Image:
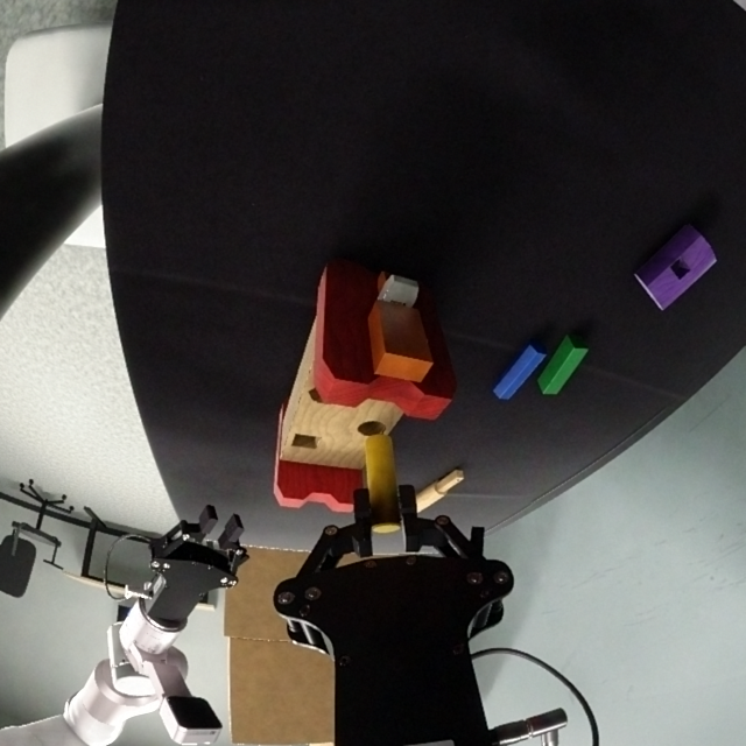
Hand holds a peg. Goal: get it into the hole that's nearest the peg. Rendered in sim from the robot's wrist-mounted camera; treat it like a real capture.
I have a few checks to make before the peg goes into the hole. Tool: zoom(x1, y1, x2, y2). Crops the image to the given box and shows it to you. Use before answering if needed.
zoom(300, 370, 440, 510)
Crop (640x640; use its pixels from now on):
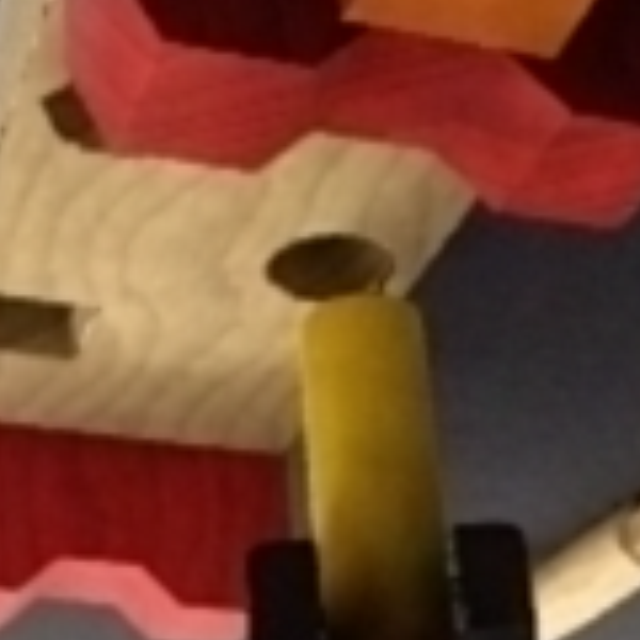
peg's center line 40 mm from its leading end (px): x=387, y=610
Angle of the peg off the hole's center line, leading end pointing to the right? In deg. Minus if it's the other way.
0
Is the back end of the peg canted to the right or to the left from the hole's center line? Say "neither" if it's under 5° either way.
neither
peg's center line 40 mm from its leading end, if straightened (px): x=385, y=609
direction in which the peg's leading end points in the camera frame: [-0.07, -0.76, 0.64]
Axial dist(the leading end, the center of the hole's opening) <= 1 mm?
no
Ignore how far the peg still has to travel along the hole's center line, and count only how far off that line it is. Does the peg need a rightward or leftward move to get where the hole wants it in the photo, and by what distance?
Leftward, 3.3 mm
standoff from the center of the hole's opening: 6.0 mm
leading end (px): x=359, y=318
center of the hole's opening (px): x=329, y=268
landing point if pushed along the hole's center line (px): x=355, y=279
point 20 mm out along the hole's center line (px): x=340, y=406
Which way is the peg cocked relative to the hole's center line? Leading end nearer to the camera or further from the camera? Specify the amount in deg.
nearer, 1°
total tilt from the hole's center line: 1°
